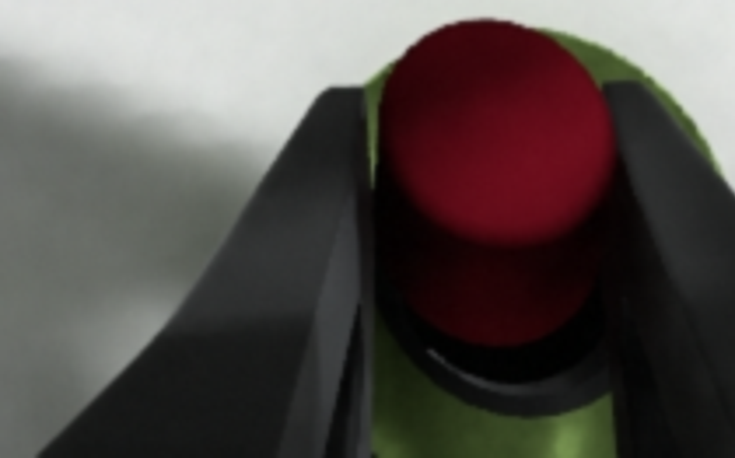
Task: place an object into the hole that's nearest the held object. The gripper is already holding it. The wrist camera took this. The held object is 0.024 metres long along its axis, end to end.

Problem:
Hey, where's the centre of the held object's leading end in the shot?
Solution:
(486, 225)
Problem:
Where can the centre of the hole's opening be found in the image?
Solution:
(516, 253)
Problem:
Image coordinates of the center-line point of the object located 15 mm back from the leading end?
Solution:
(508, 164)
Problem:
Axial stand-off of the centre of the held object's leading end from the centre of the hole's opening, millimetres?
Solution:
Hard to tell when looking along the axis: roughly 0 to 7 mm. A look from the side would help.
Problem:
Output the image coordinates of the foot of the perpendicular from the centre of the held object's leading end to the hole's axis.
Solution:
(521, 252)
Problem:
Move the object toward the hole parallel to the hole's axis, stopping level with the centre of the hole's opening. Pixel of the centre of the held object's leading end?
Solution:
(482, 228)
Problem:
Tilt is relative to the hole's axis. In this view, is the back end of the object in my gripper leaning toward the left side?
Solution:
No
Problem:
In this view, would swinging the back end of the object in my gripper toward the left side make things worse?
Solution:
No
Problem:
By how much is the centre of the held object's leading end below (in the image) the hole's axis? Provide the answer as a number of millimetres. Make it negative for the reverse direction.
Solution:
-1.9
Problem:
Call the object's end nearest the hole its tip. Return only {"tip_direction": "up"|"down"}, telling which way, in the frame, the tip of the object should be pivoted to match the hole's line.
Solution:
{"tip_direction": "up"}
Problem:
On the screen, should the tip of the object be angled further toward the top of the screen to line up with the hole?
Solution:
Yes
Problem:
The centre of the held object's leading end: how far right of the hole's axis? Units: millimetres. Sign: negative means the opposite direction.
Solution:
-2.6
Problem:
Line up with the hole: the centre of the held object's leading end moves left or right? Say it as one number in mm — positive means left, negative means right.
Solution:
-2.6
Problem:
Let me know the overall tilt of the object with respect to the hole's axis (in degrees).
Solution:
13
